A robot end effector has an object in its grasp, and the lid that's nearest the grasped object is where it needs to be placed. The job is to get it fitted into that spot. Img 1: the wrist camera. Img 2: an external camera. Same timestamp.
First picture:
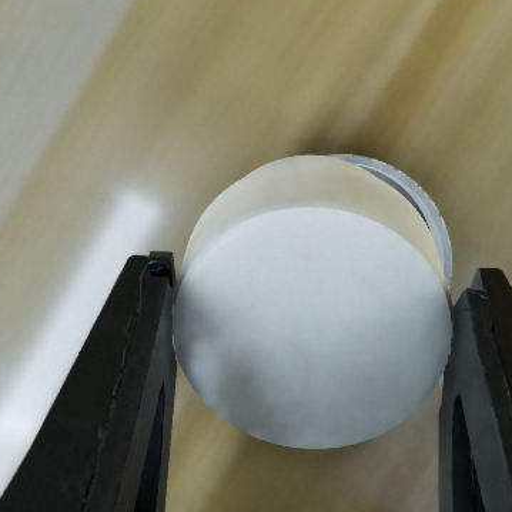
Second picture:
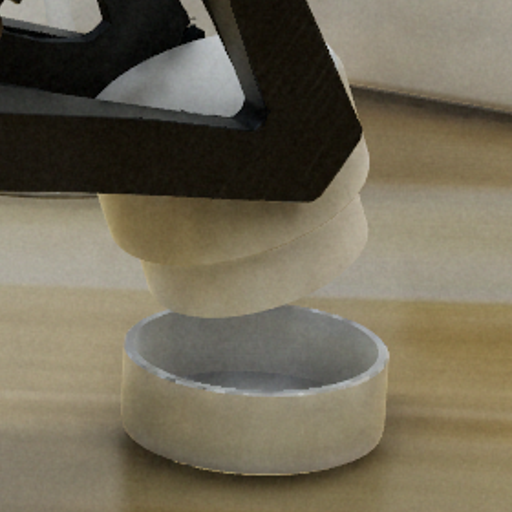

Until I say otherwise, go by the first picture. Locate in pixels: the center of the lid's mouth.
[341, 263]
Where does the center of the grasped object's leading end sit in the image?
[309, 250]
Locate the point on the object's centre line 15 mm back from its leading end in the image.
[309, 300]
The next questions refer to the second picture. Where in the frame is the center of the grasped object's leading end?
[257, 255]
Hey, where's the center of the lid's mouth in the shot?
[256, 346]
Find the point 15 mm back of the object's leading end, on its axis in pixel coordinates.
[227, 154]
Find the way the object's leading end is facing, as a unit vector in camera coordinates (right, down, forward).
[0.28, 0.84, 0.47]
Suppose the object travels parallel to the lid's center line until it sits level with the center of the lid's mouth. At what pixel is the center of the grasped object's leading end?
[253, 329]
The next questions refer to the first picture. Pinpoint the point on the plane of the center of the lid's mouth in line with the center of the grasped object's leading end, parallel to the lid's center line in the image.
[308, 244]
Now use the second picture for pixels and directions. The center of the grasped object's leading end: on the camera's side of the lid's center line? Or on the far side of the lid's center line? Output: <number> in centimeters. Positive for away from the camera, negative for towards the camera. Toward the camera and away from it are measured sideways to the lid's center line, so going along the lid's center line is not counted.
+0.59
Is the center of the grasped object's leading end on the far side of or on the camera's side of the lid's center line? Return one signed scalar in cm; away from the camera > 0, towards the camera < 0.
+0.59
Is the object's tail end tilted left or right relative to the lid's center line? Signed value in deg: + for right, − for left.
-17
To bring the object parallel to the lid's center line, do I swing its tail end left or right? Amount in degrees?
17 degrees right
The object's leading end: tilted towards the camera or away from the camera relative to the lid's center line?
Away
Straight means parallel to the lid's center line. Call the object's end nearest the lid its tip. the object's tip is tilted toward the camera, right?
no
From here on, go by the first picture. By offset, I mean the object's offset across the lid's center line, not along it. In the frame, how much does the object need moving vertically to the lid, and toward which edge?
2.9 mm, toward the bottom edge
